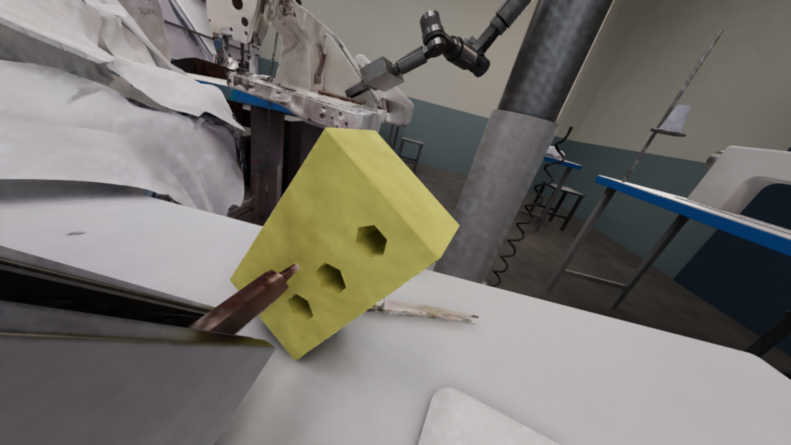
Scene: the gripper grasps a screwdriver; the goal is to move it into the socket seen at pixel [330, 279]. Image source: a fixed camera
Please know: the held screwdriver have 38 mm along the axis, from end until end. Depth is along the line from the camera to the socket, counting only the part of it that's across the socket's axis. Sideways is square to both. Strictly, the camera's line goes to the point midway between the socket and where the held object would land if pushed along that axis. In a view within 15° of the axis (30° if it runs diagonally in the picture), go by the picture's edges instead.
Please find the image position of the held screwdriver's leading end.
(297, 266)
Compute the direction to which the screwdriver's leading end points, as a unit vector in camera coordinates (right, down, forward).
[0.43, -0.43, 0.79]
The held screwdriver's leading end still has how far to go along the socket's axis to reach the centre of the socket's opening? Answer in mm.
4.4 mm
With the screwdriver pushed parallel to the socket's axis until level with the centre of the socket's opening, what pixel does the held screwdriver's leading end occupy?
(307, 260)
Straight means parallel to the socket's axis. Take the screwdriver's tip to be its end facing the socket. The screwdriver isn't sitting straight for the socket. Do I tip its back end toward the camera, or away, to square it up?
Toward
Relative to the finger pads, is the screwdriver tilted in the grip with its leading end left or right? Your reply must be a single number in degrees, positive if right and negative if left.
0
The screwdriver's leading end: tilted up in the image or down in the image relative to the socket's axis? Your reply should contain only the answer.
up
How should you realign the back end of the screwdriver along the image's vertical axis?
Tilt it up
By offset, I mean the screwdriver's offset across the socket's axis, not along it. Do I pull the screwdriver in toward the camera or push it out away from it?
Pull it in toward the camera, 3.8 mm.
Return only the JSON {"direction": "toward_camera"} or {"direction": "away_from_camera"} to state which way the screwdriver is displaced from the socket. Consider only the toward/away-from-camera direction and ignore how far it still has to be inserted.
{"direction": "away_from_camera"}
